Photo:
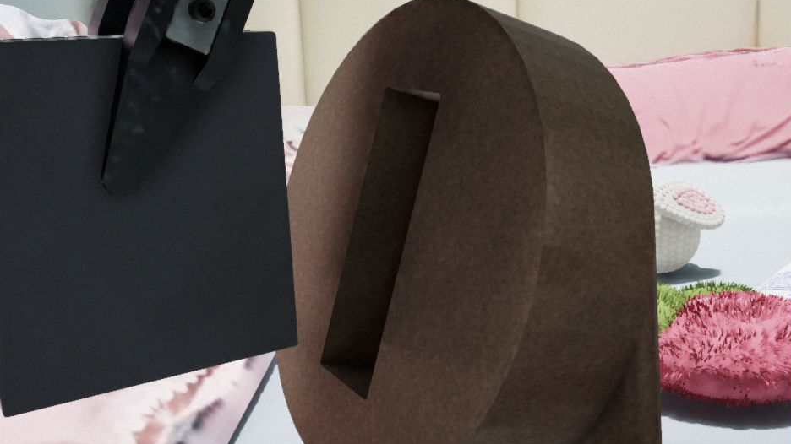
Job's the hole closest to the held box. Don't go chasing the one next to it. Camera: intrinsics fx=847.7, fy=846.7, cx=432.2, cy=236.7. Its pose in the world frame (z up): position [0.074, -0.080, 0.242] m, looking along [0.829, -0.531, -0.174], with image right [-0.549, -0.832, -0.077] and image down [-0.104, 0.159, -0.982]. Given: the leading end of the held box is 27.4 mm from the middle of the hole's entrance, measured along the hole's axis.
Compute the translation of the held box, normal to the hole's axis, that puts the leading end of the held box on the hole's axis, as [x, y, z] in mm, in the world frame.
[-13.0, 2.4, -7.6]
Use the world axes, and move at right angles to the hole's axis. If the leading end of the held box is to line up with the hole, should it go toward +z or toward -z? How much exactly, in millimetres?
-z, 7.6 mm
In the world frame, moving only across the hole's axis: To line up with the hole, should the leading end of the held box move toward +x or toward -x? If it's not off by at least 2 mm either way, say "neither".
-x
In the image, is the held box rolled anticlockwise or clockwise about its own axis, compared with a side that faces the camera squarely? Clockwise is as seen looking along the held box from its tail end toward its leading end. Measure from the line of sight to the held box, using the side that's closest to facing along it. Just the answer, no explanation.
Clockwise
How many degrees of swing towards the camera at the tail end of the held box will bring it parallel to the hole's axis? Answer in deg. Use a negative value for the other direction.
1.1
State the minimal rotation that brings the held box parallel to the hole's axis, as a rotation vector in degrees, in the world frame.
[18, 0, 1]
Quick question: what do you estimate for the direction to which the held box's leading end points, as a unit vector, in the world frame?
[-0.02, -1.00, 0.01]
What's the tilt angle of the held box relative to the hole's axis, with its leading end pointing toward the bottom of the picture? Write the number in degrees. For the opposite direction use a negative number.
-18.2
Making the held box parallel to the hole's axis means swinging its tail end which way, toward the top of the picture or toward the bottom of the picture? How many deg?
Up, 18.2 degrees
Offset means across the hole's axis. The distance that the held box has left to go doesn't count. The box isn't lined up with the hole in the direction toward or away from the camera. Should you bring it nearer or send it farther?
Nearer
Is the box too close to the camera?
No.
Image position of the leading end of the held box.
(268, 187)
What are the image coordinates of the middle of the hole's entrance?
(376, 237)
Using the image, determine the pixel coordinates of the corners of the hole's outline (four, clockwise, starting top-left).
(386, 86), (441, 93), (366, 401), (319, 364)
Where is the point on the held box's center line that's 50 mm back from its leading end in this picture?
(64, 216)
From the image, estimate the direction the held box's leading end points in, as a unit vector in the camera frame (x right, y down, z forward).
[0.84, -0.16, 0.51]
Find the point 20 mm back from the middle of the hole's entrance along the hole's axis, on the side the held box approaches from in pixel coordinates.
(309, 226)
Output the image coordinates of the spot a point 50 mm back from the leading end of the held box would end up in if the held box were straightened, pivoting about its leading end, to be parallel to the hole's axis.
(65, 147)
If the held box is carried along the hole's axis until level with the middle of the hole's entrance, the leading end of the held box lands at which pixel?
(358, 205)
